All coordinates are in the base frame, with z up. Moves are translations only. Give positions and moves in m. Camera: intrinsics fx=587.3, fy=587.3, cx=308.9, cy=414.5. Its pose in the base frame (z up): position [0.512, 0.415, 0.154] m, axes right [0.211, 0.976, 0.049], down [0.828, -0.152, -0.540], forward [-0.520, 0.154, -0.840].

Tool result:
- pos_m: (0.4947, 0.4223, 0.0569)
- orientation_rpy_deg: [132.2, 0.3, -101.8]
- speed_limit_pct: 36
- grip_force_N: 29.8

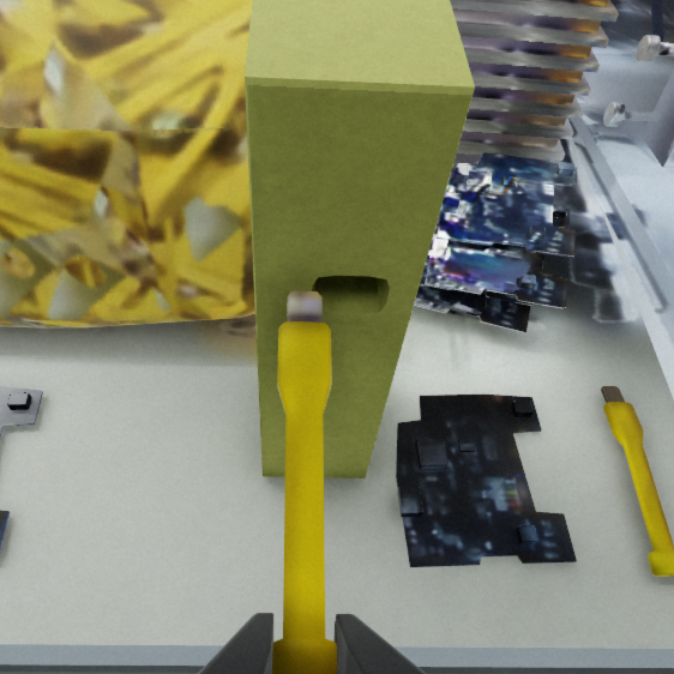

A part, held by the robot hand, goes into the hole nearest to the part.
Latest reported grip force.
29.8 N
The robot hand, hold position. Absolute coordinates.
(0.4947, 0.4223, 0.0569)
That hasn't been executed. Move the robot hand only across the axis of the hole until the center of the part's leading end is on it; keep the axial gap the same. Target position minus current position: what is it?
(0.0019, 0.0092, -0.0064)
